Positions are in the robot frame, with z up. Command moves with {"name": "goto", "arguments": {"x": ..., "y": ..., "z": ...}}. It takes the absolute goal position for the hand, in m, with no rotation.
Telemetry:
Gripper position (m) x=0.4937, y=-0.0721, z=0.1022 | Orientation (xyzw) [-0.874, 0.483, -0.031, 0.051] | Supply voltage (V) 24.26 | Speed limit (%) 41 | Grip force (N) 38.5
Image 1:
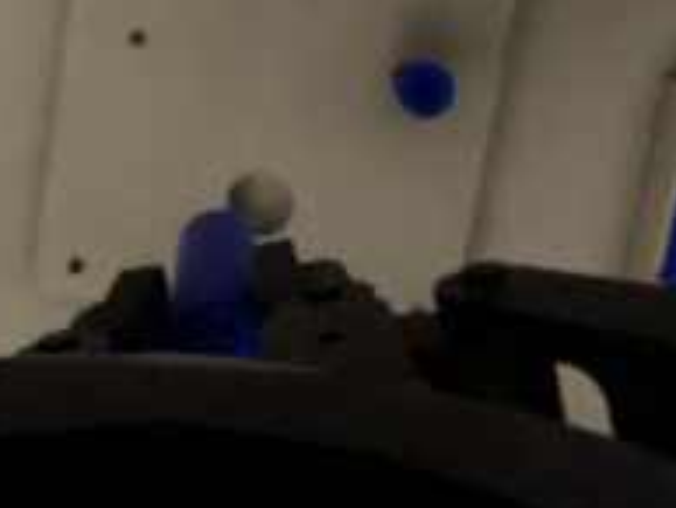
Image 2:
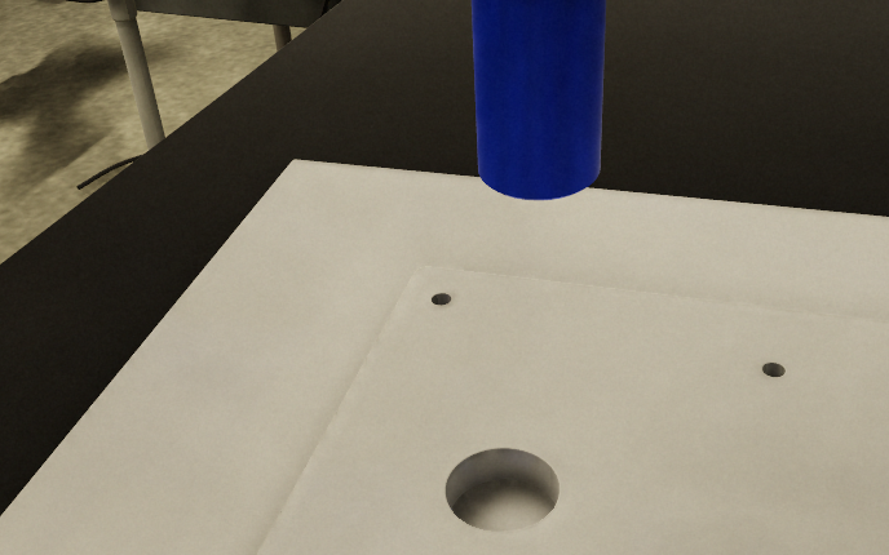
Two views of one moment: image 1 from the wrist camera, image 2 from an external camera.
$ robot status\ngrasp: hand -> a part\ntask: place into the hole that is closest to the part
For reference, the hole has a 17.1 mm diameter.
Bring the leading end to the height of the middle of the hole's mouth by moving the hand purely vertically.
{"name": "goto", "arguments": {"x": 0.4937, "y": -0.0721, "z": 0.0530}}
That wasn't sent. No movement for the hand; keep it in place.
{"name": "goto", "arguments": {"x": 0.4937, "y": -0.0721, "z": 0.1022}}
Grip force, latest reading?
38.5 N
